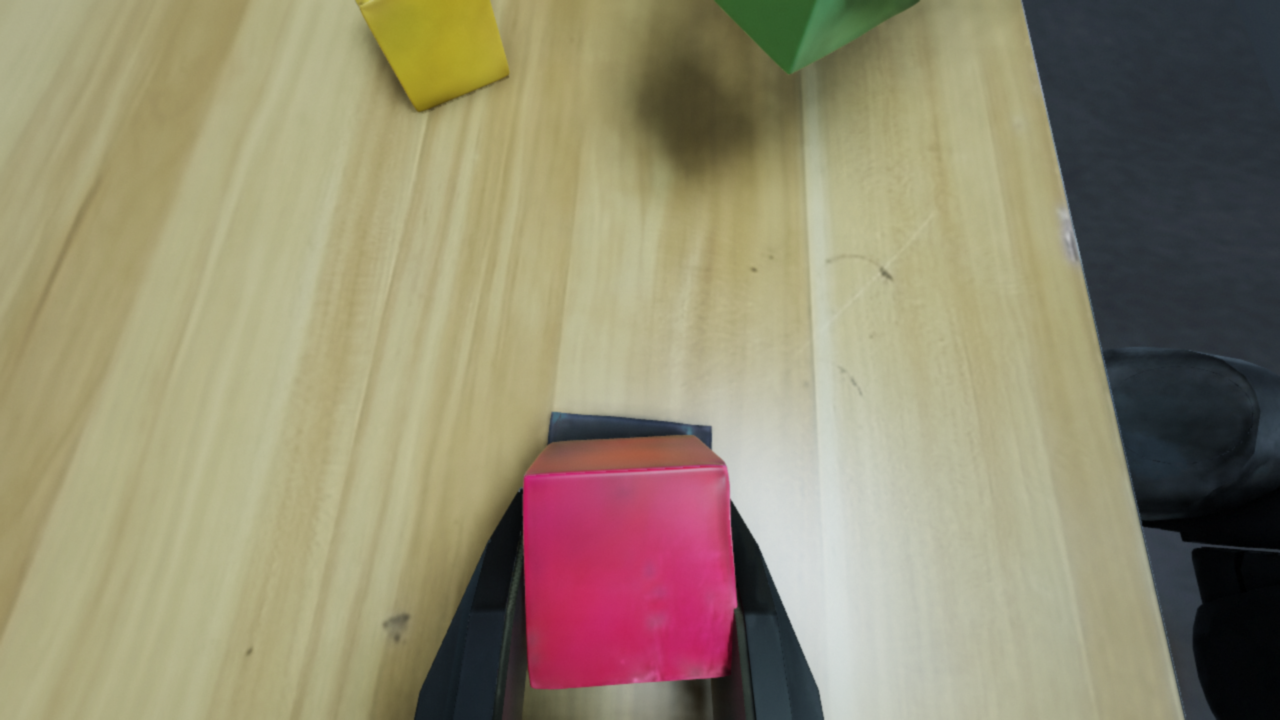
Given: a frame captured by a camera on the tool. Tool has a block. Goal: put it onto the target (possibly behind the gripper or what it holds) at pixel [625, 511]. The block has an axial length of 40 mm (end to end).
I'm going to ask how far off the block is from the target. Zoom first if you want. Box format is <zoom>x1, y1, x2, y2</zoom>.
<zoom>450, 260, 860, 670</zoom>
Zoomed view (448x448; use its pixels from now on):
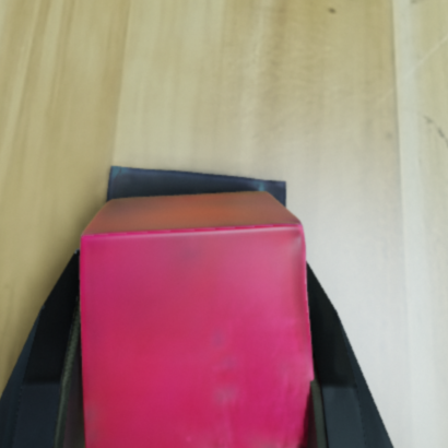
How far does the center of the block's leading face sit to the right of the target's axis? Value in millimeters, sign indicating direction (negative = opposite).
0.4
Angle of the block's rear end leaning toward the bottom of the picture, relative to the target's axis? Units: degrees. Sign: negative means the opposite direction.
14
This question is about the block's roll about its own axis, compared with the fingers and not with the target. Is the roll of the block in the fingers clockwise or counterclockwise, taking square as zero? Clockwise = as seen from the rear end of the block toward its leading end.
counterclockwise
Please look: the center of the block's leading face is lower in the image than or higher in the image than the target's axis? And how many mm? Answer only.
higher, 0.1 mm
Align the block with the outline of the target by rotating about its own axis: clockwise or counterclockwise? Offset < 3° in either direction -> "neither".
clockwise
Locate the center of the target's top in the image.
(191, 274)
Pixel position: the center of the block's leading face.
(192, 275)
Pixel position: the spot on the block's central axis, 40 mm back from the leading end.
(200, 343)
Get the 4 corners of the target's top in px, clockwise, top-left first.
(108, 165), (287, 175), (284, 397), (83, 385)
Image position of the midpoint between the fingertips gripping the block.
(202, 254)
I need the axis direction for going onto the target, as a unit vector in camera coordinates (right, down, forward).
[-0.02, 0.28, 0.96]
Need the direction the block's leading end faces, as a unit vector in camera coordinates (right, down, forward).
[-0.06, 0.04, 1.00]
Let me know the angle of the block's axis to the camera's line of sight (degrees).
16°
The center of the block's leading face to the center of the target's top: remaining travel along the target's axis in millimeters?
Hard to tell when looking along the axis: about 0 to 13 mm. A look from the side would help.
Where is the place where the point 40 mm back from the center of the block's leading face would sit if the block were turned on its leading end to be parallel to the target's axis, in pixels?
(190, 282)
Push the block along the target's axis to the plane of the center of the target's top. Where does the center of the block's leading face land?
(193, 274)
